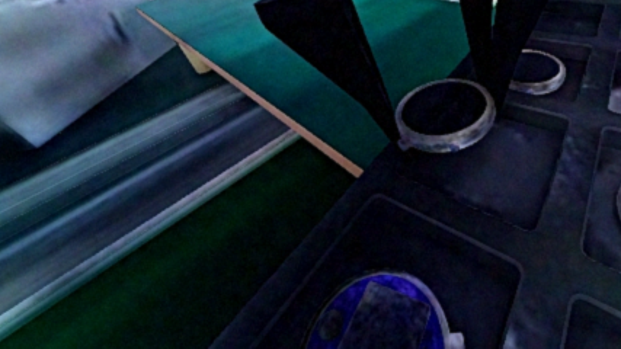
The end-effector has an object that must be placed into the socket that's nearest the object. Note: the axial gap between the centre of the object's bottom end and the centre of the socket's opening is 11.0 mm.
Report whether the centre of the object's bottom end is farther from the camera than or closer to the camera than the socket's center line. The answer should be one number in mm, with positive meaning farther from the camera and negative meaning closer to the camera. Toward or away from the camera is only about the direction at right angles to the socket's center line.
6
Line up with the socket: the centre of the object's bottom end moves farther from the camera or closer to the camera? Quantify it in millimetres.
6 mm closer
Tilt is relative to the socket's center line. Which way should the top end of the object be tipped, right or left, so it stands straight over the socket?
It should be tipped right.
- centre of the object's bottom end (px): x=445, y=118
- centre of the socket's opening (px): x=486, y=142
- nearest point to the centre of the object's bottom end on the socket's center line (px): x=486, y=125
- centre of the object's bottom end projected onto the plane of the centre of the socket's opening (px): x=447, y=135
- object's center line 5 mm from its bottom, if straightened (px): x=444, y=110
